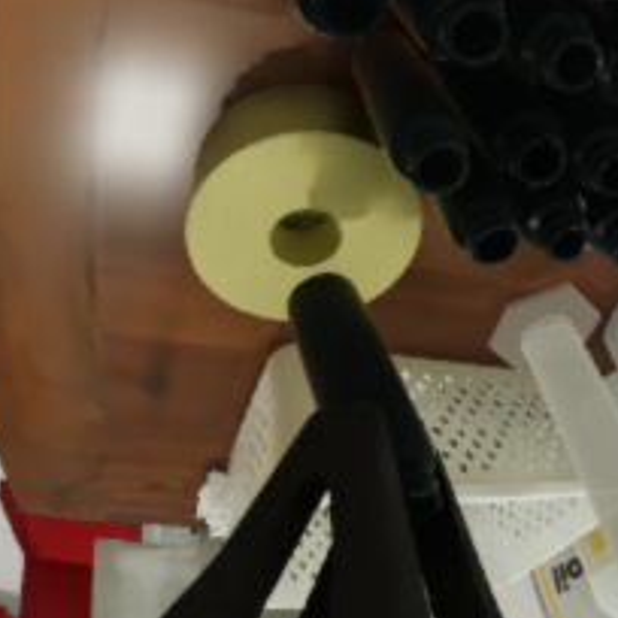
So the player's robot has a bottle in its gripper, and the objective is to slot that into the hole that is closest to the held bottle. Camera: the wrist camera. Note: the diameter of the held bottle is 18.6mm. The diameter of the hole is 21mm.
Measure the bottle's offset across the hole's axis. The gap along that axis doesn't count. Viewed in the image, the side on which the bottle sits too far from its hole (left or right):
Right
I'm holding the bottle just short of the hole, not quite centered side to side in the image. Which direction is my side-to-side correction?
Leftward.
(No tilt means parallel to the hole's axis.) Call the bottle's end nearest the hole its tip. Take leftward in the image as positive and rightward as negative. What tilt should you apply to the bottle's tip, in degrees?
-7°
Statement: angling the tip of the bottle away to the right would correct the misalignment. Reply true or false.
true
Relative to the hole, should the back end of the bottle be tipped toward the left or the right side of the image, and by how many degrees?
Toward the left side, 7 degrees
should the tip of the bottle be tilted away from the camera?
no
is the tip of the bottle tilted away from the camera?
yes
